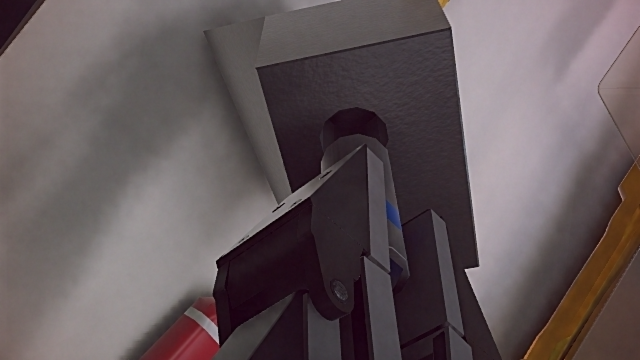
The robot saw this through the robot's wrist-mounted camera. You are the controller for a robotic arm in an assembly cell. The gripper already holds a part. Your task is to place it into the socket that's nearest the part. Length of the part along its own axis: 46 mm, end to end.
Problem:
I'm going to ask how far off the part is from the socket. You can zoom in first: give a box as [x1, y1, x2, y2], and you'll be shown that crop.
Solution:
[300, 80, 440, 220]
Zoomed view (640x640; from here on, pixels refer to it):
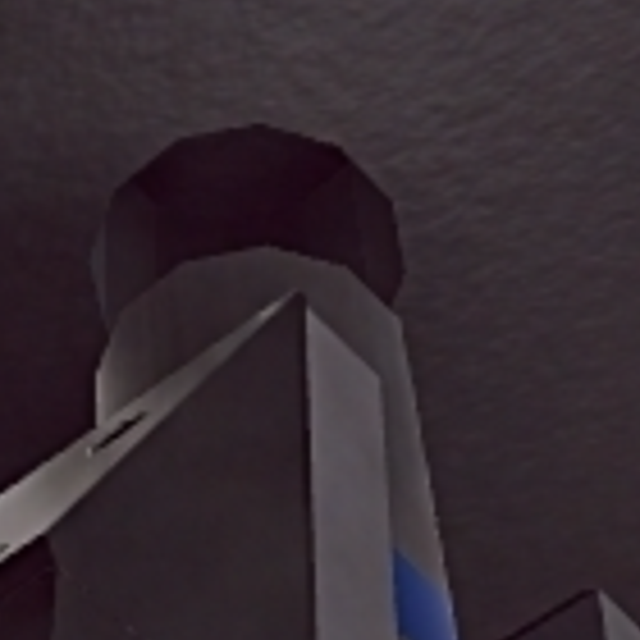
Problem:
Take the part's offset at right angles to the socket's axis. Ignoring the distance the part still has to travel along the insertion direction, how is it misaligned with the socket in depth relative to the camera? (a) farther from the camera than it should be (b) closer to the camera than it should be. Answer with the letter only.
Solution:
a
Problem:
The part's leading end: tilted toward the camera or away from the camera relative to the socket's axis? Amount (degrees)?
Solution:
3 degrees toward
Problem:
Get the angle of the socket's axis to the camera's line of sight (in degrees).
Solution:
29
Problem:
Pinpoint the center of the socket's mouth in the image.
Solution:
(247, 266)
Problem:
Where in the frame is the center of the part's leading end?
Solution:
(254, 379)
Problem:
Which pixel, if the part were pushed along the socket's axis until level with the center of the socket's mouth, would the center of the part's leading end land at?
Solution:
(244, 279)
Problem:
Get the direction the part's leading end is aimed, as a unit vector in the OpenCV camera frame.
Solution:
[-0.01, -0.58, 0.82]
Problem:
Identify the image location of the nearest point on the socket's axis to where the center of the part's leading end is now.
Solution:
(257, 365)
